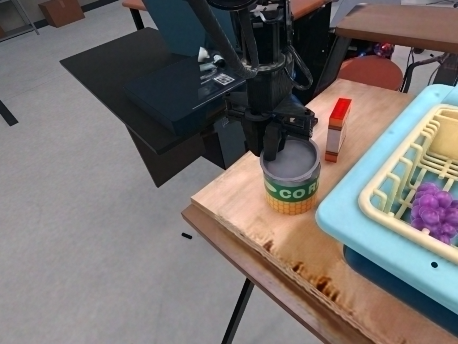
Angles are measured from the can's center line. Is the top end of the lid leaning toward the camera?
Yes

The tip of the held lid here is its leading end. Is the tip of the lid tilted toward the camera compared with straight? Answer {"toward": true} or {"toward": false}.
{"toward": false}

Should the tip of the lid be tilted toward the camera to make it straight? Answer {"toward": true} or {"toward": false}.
{"toward": true}

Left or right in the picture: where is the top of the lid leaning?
Left
